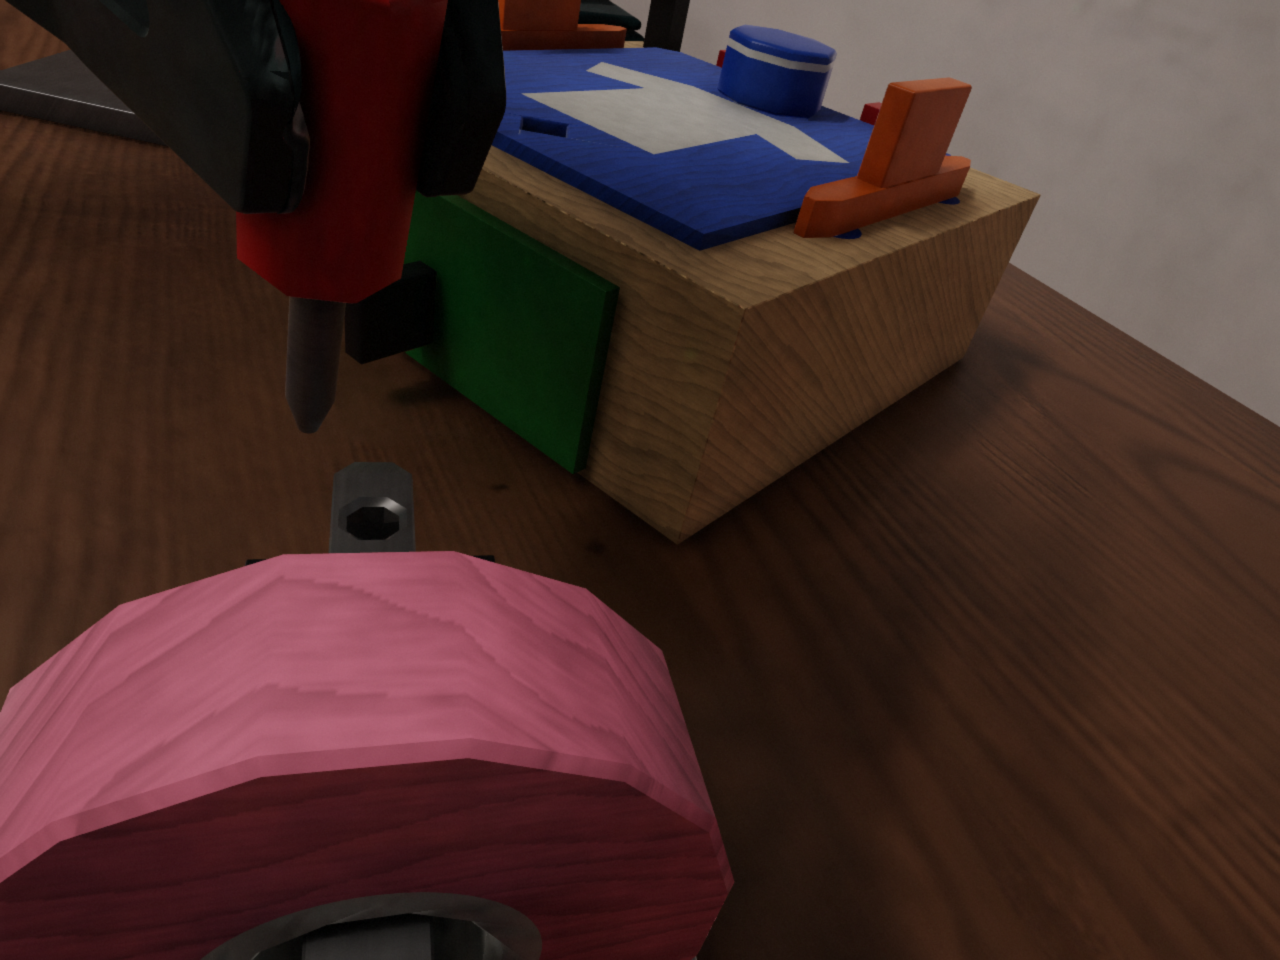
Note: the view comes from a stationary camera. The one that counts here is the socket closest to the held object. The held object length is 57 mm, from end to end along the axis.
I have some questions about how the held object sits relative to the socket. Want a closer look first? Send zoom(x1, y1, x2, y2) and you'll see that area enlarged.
zoom(120, 110, 570, 560)
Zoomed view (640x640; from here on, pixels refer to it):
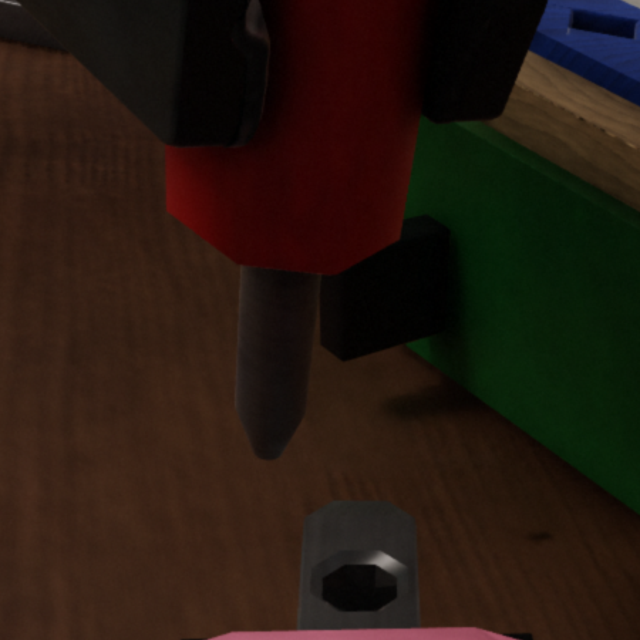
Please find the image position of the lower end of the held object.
(267, 450)
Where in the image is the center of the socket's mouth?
(360, 580)
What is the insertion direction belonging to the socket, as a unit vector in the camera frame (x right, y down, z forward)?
[-0.19, 0.78, 0.59]
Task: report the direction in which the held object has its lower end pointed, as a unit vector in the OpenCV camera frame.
[-0.34, 0.59, 0.73]
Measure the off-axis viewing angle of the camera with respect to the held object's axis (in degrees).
40°
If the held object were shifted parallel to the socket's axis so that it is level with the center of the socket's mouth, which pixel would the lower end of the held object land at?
(274, 584)
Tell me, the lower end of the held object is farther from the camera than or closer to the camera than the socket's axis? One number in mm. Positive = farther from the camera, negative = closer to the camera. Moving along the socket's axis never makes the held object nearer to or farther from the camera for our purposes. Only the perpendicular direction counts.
-0.2
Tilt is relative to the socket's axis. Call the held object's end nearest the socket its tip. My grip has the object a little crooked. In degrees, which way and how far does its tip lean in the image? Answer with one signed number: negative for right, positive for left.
5°
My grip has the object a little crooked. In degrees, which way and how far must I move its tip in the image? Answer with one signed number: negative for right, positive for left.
-5°
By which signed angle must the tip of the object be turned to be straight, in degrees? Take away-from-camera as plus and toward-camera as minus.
-15°
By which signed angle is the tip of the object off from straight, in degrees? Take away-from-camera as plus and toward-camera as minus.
+15°
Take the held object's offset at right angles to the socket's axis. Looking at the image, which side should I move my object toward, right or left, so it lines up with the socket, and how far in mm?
Right, 7.7 mm
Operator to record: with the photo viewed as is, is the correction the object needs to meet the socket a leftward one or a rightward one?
Rightward
